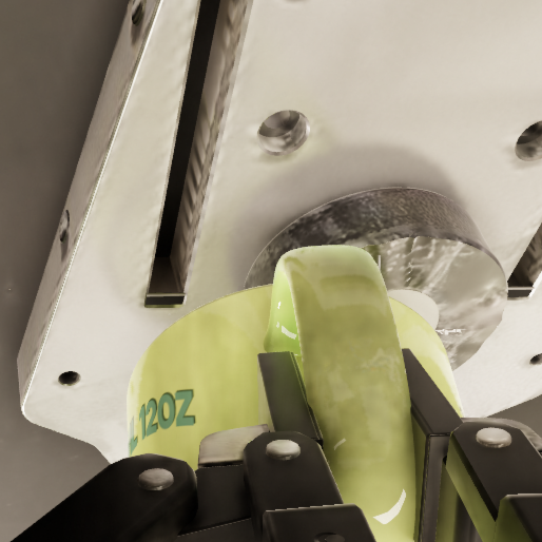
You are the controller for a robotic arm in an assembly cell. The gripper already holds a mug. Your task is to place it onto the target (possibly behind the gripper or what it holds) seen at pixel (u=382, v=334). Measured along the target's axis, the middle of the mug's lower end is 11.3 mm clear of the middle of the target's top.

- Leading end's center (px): x=286, y=395
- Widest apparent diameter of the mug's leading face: 323 px
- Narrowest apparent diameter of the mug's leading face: 203 px
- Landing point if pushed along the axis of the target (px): x=276, y=363
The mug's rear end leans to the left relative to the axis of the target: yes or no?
Yes
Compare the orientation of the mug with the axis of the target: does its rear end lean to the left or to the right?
Left
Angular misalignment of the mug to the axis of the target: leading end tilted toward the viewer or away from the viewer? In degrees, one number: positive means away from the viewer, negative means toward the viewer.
5
